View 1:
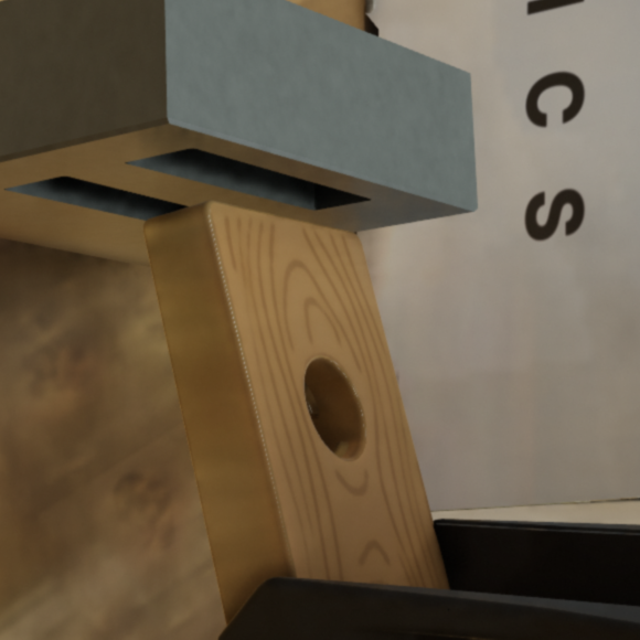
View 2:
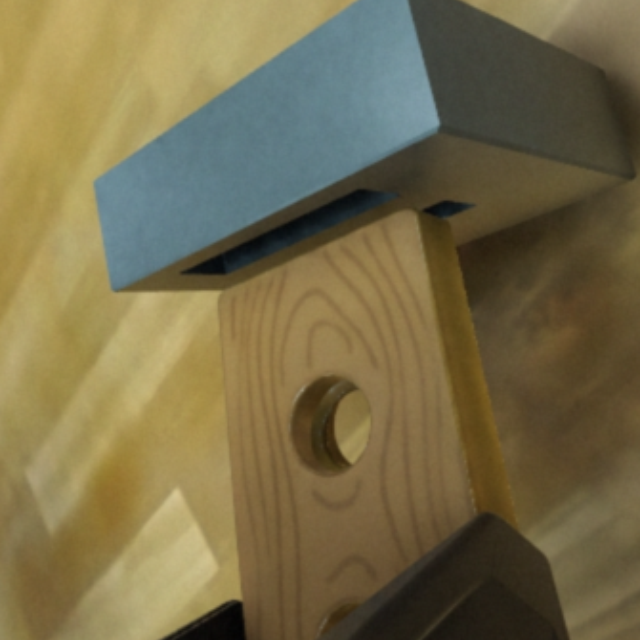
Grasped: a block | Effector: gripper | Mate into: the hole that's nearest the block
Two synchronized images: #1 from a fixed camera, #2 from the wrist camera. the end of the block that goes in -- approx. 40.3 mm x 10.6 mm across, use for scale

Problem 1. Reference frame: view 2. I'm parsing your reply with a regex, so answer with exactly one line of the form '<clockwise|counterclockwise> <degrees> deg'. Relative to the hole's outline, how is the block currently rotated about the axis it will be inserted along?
clockwise 4 deg

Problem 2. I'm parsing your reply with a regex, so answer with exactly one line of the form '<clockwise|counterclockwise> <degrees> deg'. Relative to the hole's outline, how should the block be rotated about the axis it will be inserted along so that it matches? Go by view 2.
counterclockwise 4 deg

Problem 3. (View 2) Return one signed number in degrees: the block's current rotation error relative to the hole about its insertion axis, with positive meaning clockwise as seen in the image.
4

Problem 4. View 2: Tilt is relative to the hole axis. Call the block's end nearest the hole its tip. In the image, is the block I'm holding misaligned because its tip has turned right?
Yes

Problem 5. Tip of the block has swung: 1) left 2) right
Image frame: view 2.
2

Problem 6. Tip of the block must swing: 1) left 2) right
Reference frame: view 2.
1

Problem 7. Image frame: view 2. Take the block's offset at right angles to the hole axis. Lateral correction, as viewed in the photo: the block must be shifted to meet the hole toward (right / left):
Left

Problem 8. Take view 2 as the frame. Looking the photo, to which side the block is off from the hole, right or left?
Right

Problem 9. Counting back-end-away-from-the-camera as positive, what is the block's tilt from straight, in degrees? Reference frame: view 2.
-10 degrees

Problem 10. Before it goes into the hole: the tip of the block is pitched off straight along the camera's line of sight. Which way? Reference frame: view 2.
Away from the lens

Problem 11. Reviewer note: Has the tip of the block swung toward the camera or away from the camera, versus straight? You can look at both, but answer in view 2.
The tip has swung 10° away from the camera.
